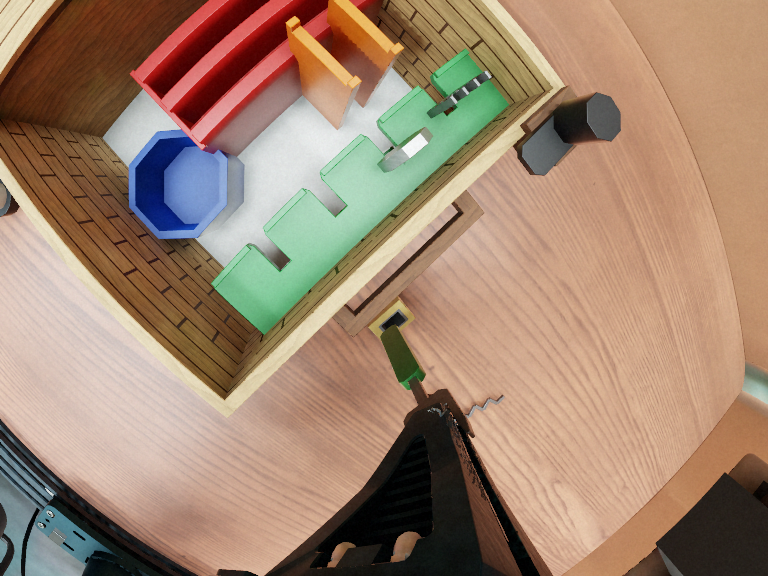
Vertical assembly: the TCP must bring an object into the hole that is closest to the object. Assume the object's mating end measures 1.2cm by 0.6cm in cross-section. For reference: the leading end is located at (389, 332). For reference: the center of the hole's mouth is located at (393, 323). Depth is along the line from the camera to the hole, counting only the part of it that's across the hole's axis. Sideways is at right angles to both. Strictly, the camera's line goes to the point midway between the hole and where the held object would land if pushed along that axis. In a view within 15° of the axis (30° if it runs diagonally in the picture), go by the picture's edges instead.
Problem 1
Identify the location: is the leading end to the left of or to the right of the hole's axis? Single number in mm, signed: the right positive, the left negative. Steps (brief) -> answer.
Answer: Leading end at (389, 332), hole at (393, 323)
Gap along the axis ≈ 15.1 mm
Pushed straight in, it lands at (385, 324)
Its miss has a component of 7.5 px to the left
Scale that way ≈ 1.58 px/mm
Offset = 7.5 / 1.58 = 4.7 mm
Answer: -4.7
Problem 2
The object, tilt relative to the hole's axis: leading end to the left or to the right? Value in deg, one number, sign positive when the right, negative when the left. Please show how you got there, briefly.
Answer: Leading end at (389, 332)
50 mm back along its center line: (408, 369)
If it were straight, that would be at (409, 369)
The difference has a component of 1.3 px to the left
At about 2.11 px/mm, that's 1.3 / 2.11 = 0.6 mm
Its back end leans asin(0.6 / 50) = 1° that way, so its leading end points to the right
Answer: +1
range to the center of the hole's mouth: 24.3 cm
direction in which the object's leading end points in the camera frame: [-0.16, -0.24, 0.96]
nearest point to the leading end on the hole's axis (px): (398, 331)
